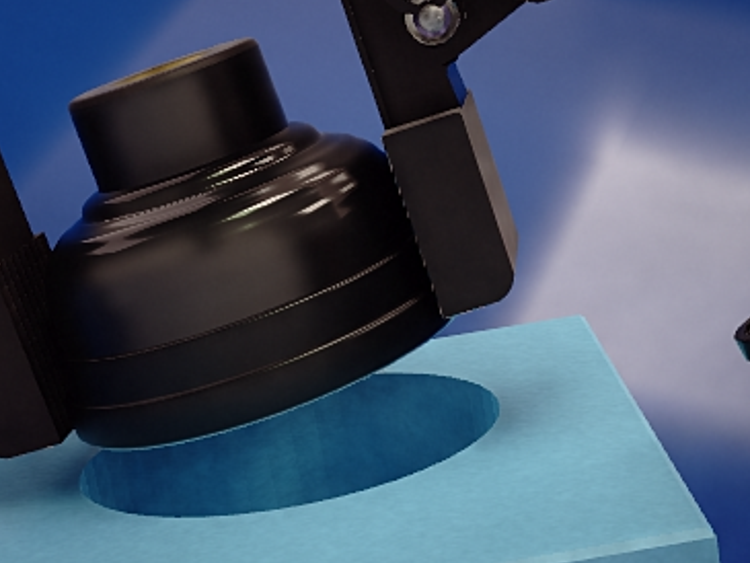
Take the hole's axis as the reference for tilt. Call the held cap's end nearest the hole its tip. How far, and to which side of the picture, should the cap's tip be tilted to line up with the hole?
10° to the left
